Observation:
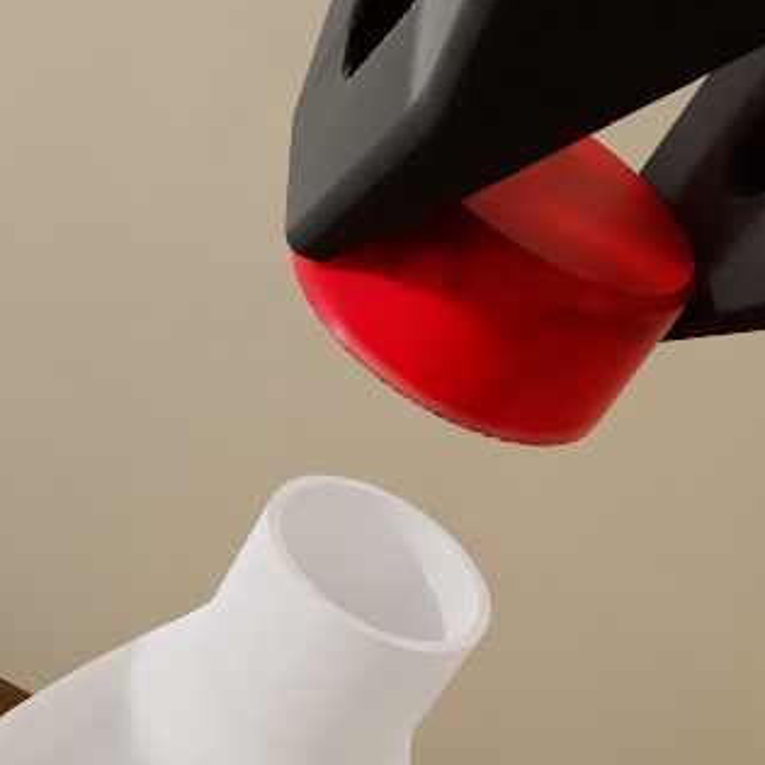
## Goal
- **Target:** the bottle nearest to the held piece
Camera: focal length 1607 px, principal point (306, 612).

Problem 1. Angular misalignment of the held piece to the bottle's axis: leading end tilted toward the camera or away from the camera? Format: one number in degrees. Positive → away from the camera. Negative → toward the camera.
3.1

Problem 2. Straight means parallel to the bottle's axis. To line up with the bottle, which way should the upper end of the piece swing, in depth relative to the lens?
Away from the lens

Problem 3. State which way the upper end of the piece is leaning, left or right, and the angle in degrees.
Right, 2.4 degrees

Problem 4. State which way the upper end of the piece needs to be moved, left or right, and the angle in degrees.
Left, 2.4 degrees

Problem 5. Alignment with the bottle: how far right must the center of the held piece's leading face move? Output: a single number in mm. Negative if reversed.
6.2

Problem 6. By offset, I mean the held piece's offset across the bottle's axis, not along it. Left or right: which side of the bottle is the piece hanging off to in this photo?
left

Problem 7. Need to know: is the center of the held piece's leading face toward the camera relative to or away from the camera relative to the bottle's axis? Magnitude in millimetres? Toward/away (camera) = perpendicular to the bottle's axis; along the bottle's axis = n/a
Toward, 4.1 mm

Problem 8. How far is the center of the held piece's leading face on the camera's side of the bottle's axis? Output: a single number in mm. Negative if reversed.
4.1
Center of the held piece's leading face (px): (449, 322)
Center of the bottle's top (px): (381, 558)
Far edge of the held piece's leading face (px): (491, 260)
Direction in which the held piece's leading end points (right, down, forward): [-0.45, 0.65, 0.61]

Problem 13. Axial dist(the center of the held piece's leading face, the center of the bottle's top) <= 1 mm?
No
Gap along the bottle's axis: 26.5 mm
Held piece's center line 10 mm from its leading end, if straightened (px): (507, 225)
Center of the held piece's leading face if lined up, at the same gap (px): (518, 343)
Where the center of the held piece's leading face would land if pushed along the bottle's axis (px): (315, 544)
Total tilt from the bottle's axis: 3.9 degrees
